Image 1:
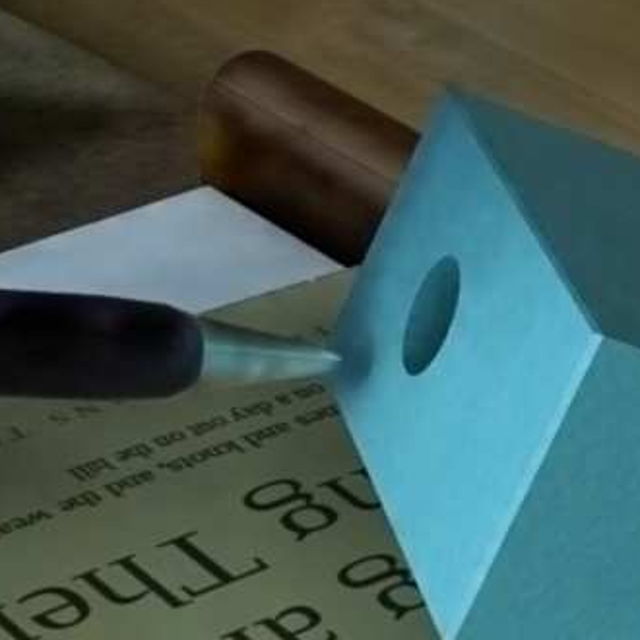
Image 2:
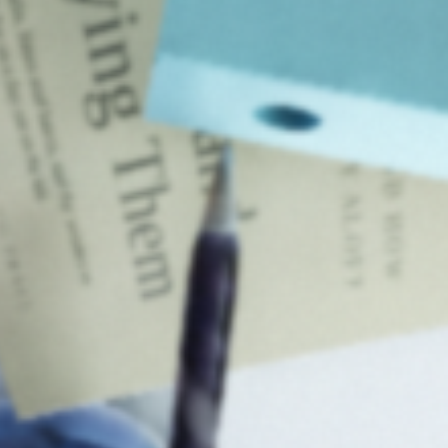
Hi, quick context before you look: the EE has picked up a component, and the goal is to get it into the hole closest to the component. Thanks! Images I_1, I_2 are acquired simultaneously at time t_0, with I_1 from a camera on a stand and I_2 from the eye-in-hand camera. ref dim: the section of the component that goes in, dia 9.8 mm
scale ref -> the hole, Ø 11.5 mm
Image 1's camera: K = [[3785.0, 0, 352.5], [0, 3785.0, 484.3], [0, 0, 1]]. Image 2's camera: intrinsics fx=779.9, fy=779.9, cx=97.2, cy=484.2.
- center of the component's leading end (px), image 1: (343, 361)
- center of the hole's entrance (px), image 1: (431, 315)
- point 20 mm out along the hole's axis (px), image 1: (231, 246)
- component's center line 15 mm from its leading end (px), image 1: (191, 353)
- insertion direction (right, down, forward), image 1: [0.90, 0.29, 0.33]
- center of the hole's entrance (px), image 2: (286, 118)
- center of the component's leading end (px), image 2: (227, 143)
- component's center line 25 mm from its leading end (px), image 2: (212, 286)
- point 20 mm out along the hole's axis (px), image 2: (260, 240)
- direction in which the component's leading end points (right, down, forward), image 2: [0.06, -0.93, -0.37]
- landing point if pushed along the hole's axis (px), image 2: (231, 126)
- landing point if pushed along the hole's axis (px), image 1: (372, 370)
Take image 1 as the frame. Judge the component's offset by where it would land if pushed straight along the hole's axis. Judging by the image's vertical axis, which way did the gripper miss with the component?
Down
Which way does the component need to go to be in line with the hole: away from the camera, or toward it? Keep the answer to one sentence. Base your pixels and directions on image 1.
It needs to go toward the camera.
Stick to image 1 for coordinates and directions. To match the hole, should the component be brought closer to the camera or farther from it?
Closer
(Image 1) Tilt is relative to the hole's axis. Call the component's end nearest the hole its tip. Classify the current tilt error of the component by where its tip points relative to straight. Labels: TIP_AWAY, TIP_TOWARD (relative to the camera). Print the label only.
TIP_AWAY
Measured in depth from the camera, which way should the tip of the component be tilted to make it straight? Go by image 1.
Toward the camera
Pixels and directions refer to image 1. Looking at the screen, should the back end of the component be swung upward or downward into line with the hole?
upward
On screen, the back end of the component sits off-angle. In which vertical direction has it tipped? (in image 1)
Down
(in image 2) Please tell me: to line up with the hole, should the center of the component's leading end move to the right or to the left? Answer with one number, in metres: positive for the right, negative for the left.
0.0090
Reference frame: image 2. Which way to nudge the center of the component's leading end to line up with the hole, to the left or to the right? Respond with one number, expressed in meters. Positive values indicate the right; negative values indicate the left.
0.0090
